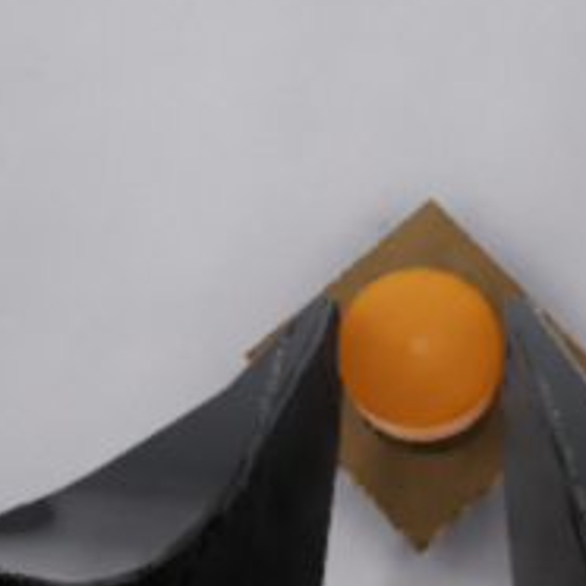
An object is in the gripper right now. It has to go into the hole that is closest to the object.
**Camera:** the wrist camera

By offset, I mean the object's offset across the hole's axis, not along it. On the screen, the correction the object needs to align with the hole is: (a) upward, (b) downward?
(a) upward
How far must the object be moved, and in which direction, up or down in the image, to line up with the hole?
2 mm up
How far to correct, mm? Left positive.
-1 mm
